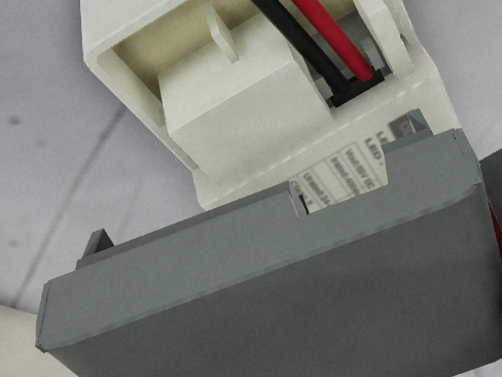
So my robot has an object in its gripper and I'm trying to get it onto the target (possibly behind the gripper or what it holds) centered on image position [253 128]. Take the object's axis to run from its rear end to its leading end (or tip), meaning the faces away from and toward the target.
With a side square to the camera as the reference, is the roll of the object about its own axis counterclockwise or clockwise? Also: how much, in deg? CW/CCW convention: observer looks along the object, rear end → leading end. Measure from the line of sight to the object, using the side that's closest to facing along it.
Counterclockwise, 14.8°
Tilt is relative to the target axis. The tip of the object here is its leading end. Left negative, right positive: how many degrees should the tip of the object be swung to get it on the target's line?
-5.9°
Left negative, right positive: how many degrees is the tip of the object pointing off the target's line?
5.9°
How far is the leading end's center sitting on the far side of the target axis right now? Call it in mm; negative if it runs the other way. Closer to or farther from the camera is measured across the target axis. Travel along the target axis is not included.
-2.6
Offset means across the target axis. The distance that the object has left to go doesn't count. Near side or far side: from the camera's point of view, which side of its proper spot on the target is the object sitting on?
Near side
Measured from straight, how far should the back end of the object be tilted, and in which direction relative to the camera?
5.0°, away from the camera
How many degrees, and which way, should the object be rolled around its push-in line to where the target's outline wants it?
8.1° counterclockwise.
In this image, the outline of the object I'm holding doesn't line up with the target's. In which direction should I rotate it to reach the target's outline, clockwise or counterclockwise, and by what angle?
Counterclockwise, 8.1°.
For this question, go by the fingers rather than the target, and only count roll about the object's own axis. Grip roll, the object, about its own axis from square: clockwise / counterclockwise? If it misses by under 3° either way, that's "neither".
Clockwise
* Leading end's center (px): (290, 235)
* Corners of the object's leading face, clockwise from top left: (91, 227), (417, 103), (457, 242), (192, 337)
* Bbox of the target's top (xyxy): [165, 57, 335, 189]
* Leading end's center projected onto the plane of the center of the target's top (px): (250, 113)
